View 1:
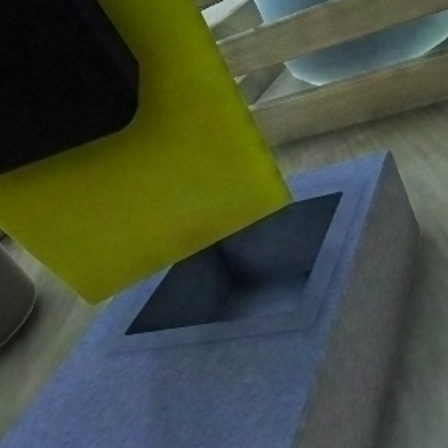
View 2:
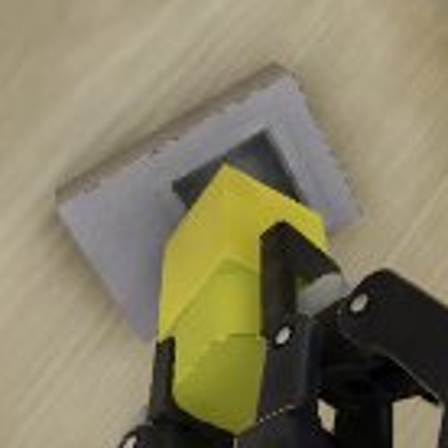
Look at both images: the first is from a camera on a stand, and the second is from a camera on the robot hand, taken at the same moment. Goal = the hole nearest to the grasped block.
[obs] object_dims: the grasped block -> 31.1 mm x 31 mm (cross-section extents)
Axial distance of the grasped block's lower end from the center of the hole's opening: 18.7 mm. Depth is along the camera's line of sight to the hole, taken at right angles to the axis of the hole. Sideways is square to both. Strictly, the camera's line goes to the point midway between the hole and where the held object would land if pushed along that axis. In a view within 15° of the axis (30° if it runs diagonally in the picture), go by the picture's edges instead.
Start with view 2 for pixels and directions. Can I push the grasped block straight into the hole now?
Not yet. Tilt the grasped block's rear end 11° right and 16° up in the image, pivoting on its leading end. Twist it 31° clockwise, as seen from its rear end. Move the grasped block 5 mm right and 2 mm up in the image. Then slide it straight in.
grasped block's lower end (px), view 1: (170, 185)
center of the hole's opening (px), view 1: (240, 259)
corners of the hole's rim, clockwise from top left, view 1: (202, 223), (343, 190), (295, 311), (122, 335)
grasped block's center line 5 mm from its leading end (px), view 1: (153, 162)
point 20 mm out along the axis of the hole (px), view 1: (182, 161)
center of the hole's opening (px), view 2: (245, 202)
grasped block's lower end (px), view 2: (242, 231)
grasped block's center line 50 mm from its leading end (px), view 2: (247, 364)
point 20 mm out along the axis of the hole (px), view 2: (261, 224)
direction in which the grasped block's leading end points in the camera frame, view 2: [-0.06, -0.50, 0.86]
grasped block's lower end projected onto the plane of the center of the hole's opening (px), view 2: (229, 210)
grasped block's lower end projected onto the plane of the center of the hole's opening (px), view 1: (227, 278)
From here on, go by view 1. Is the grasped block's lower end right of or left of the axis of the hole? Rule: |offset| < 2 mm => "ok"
left
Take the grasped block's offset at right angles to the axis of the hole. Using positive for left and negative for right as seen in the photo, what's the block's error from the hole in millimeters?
+4 mm
